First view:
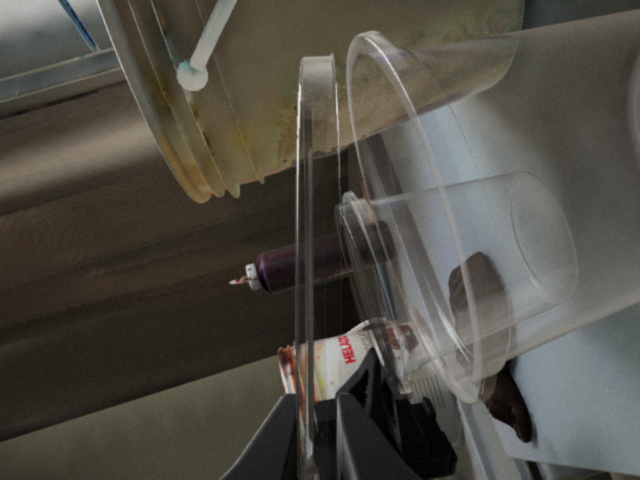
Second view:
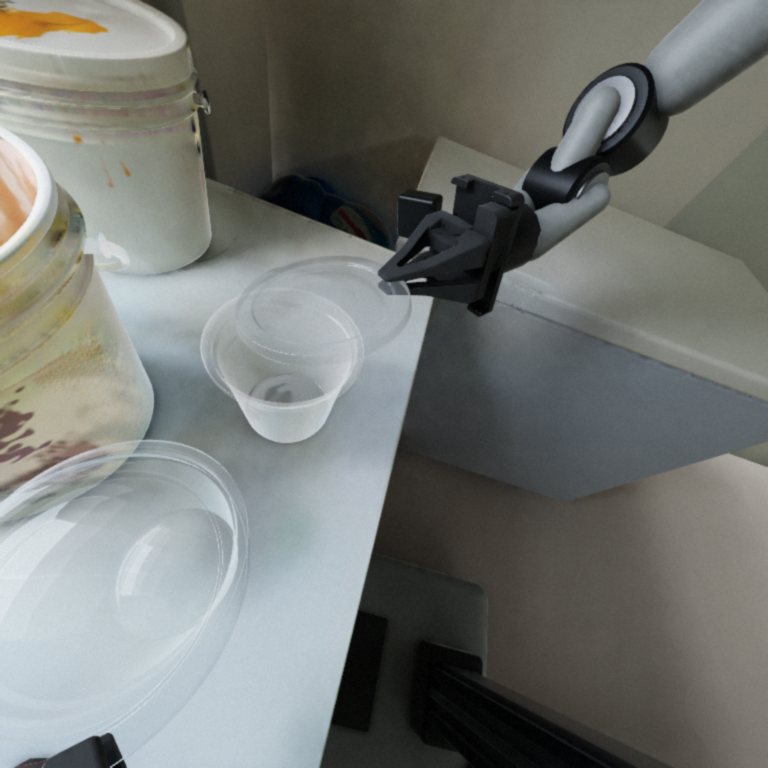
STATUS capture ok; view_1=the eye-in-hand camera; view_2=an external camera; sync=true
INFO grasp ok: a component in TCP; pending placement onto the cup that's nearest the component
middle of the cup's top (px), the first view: (402, 222)
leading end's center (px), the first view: (330, 291)
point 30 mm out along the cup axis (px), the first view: (313, 250)
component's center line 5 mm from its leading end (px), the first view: (312, 291)
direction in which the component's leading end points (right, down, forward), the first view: [1.00, 0.00, 0.01]
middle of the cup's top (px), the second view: (288, 340)
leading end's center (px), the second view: (326, 305)
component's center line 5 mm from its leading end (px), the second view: (324, 299)
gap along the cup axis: 29.6 mm
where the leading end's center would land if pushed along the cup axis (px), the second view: (322, 331)
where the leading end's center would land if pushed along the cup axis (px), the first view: (431, 259)
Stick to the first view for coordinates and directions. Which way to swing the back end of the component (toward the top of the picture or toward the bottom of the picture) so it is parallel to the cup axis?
down
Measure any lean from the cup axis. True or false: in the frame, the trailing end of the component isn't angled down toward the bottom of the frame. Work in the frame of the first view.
True
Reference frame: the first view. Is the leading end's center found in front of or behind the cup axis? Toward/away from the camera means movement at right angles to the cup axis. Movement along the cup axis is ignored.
in front
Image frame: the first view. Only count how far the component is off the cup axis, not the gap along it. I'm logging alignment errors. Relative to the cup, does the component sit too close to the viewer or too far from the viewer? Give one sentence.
It sits too close to the viewer.
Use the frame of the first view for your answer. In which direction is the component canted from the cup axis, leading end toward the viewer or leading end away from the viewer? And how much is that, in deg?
toward, 0.7 degrees
